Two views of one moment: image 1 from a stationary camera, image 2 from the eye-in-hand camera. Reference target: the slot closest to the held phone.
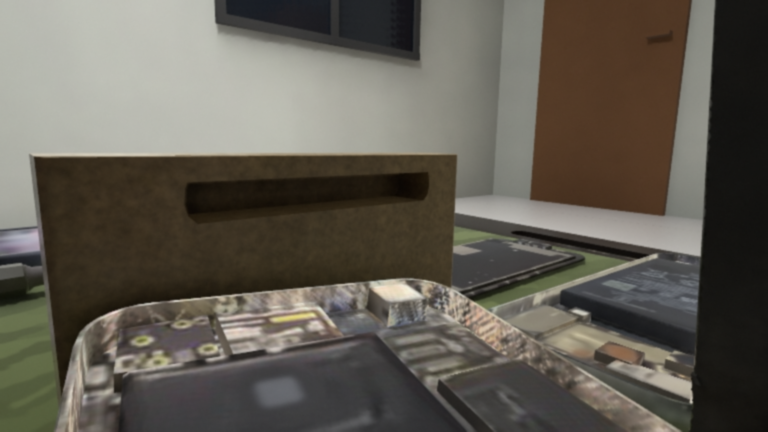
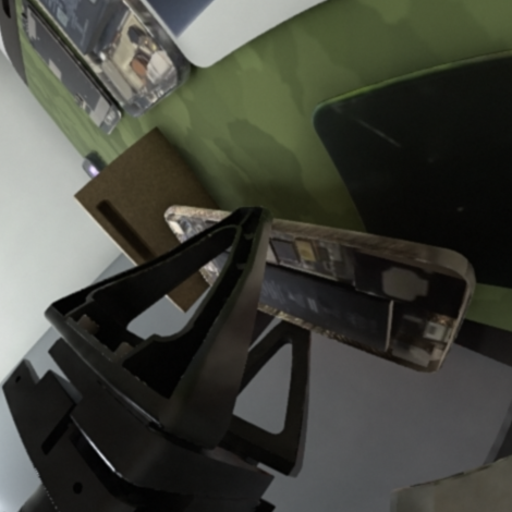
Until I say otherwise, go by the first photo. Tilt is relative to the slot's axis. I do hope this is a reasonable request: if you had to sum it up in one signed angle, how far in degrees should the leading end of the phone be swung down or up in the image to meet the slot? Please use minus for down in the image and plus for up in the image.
-9.7°

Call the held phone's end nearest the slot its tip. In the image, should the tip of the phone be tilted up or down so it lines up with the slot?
down

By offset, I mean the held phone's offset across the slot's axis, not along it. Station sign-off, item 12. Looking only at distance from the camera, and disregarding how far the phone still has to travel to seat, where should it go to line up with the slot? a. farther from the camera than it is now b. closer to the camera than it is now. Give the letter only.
a

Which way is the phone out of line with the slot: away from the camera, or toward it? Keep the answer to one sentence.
It is out of line toward the camera.

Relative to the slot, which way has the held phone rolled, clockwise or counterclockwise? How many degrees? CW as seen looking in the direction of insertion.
2.7° clockwise

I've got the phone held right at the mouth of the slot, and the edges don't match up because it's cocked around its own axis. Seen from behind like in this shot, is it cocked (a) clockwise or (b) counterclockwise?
a

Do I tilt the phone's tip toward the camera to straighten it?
Yes.

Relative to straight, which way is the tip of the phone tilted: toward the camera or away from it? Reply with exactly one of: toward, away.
away

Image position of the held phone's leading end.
(289, 302)

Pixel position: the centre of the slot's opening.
(332, 193)

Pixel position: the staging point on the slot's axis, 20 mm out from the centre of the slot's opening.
(387, 202)

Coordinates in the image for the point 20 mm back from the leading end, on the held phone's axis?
(329, 355)

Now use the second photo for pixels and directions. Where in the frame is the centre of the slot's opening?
(138, 244)

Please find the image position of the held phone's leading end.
(191, 250)

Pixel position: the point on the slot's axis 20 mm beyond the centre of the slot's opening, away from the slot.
(148, 248)

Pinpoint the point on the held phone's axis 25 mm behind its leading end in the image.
(220, 259)

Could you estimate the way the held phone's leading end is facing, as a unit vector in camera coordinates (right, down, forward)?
[-0.63, -0.18, 0.76]

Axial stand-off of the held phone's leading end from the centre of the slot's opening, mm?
16 mm

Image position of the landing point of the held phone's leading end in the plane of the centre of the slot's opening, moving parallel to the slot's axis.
(180, 247)

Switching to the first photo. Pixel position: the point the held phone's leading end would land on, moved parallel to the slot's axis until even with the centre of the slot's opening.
(254, 282)
